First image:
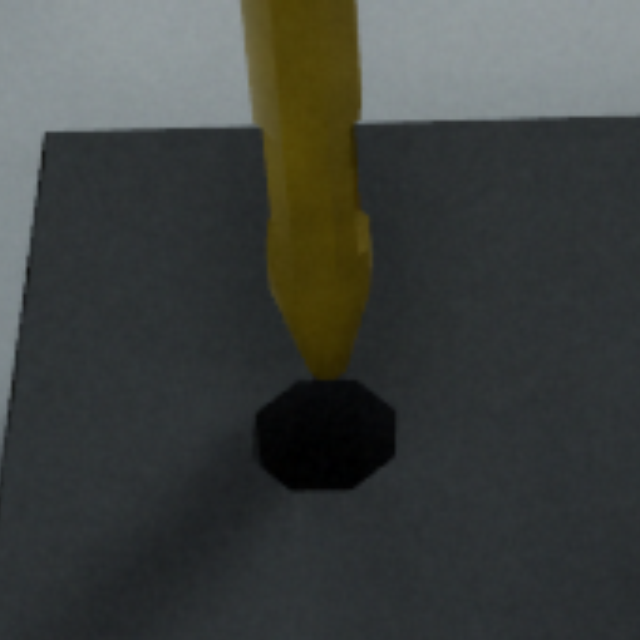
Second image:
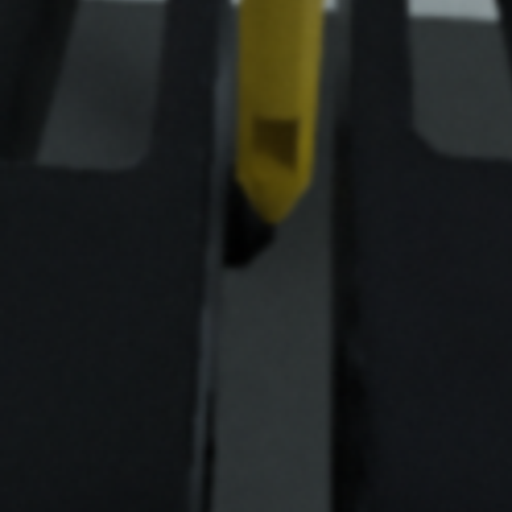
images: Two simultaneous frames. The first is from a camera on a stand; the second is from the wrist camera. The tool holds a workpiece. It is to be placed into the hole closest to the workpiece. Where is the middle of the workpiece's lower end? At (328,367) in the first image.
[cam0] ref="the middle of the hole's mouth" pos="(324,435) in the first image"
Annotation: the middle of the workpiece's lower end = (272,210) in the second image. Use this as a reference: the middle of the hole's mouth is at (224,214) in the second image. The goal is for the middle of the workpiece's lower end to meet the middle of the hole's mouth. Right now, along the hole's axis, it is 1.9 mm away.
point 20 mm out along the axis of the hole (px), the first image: (305,239)
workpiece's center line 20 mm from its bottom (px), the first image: (312,170)
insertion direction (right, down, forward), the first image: [0.10, 0.51, 0.85]
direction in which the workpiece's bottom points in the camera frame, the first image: [0.10, 0.50, 0.86]
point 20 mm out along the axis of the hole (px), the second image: (229,117)
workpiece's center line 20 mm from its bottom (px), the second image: (276,114)
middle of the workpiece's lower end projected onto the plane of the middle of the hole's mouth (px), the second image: (271,219)
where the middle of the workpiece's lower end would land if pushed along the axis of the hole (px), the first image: (330,385)
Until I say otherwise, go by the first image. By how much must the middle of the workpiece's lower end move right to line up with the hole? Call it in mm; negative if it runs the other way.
-0.8
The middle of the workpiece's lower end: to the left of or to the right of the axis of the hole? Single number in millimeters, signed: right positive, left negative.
0.8
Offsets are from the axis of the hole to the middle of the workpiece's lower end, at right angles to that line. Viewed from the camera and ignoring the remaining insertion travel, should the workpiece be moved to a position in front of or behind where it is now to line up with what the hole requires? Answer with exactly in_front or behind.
in_front
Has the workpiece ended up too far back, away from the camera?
Yes
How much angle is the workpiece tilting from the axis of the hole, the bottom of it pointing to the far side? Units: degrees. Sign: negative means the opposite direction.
1
